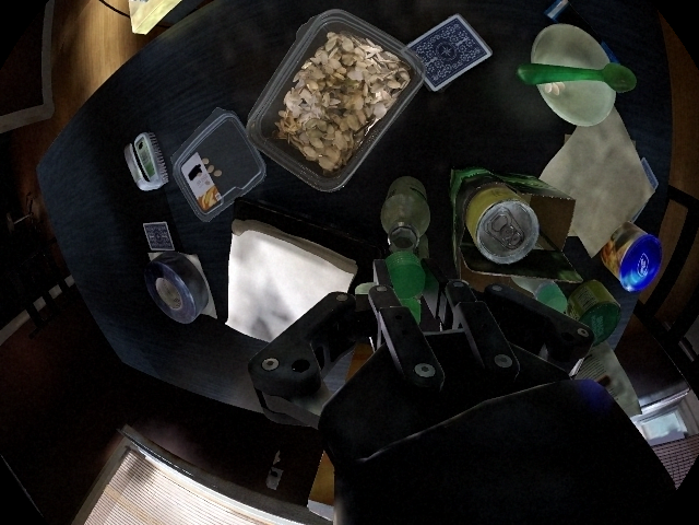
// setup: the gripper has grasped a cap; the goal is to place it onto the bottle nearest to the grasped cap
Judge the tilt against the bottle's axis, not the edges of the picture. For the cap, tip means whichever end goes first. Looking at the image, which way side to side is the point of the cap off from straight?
Left
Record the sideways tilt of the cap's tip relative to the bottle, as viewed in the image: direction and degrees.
Left, 13°
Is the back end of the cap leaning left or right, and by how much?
Right, 13°
